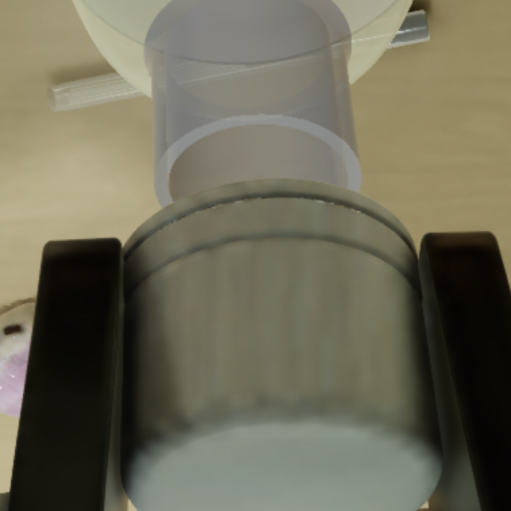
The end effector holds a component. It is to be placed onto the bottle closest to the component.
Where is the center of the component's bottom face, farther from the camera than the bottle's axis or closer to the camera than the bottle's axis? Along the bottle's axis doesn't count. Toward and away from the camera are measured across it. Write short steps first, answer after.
Leading end at (266, 270), bottle at (259, 185)
Gap along the axis ≈ 16.4 mm
Pushed straight on, it lands at (259, 151)
Its miss has a component of 33.7 px closer to the camera
Scale that way ≈ 5.46 px/mm
Offset = 33.7 / 5.46 = 6.2 mm
Answer: closer
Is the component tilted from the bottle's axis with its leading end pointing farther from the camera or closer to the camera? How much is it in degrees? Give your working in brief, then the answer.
Leading end at (266, 270)
20 mm back along its center line: (275, 450)
If it were straight, that would be at (276, 451)
The difference has a component of 1.1 px closer to the camera
At about 4.92 px/mm, that's 1.1 / 4.92 = 0.2 mm
Its rear end leans asin(0.2 / 20) = 1° that way, so its leading end points farther from the camera
Answer: 1 degree farther
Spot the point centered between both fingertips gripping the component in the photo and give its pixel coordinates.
(269, 296)
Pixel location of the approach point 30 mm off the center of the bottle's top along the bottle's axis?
(272, 418)
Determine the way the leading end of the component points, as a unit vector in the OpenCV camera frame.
[-0.04, -0.72, 0.70]
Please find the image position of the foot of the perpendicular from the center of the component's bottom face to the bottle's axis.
(265, 303)
